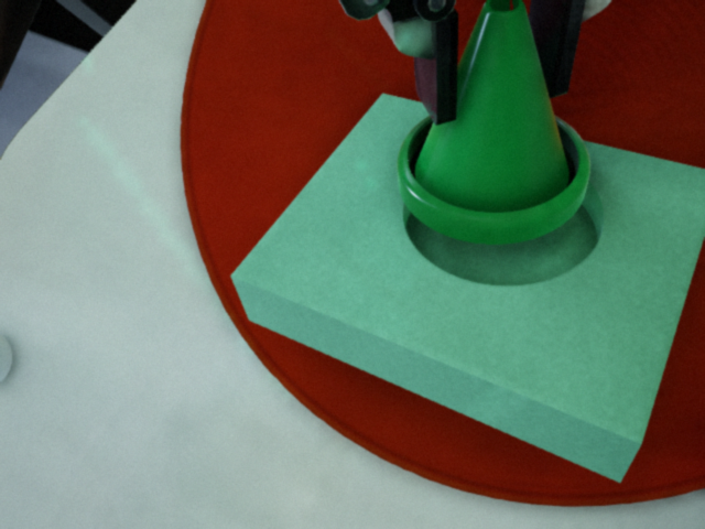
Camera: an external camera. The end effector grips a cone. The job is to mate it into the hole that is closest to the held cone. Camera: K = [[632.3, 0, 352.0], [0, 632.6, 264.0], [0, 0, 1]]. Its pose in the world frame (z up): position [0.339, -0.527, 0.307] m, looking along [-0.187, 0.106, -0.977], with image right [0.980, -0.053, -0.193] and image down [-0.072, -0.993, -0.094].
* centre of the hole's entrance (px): (500, 208)
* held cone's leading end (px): (489, 176)
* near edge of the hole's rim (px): (495, 285)
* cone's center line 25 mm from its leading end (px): (494, 123)
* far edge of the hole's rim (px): (504, 145)
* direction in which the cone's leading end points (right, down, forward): [0.10, 0.64, 0.76]
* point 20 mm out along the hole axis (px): (504, 168)
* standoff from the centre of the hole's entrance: 4.3 mm
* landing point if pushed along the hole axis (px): (489, 185)
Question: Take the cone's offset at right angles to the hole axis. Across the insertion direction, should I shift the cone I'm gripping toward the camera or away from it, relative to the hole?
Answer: I should shift it toward the camera.
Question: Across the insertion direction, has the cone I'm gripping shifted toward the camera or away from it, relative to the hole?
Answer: It has shifted away from the camera.
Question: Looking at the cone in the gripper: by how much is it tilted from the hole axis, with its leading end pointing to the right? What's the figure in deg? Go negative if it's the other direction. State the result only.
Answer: -1
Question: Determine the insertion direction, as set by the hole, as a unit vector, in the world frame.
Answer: [-0.07, -0.56, -0.82]
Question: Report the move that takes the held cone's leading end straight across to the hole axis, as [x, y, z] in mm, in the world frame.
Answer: [3.2, -10.9, 7.1]
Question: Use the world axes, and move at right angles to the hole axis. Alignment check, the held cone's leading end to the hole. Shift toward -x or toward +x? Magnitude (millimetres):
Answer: 3.2 mm +x
